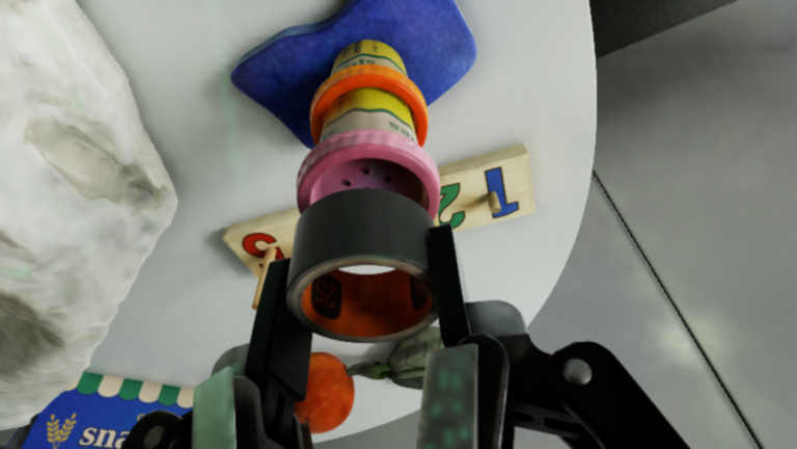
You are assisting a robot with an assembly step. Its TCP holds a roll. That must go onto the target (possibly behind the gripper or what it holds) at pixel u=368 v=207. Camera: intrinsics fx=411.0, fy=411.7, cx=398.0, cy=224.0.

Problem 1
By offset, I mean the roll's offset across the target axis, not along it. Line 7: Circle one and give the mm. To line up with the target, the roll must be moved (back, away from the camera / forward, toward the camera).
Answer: Forward, toward the camera, 3.6 mm

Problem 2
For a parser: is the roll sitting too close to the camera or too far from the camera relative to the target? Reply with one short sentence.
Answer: It is too far from the camera.
